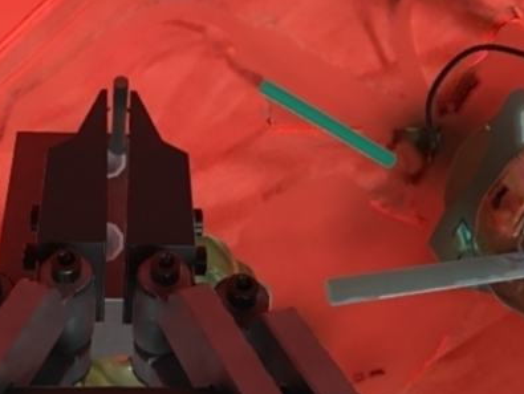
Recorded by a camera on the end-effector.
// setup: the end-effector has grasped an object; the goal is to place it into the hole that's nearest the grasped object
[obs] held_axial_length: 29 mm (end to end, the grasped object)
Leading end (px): [118, 149]
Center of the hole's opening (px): [105, 160]
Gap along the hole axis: 8.5 mm
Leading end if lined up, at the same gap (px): [105, 142]
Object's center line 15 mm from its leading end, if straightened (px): [118, 115]
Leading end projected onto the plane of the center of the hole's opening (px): [117, 167]
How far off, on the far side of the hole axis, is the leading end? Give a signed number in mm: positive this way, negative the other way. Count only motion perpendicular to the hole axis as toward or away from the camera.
-2.2
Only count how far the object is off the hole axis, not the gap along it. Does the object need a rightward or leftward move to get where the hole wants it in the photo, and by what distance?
Leftward, 3.5 mm
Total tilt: 0.7°
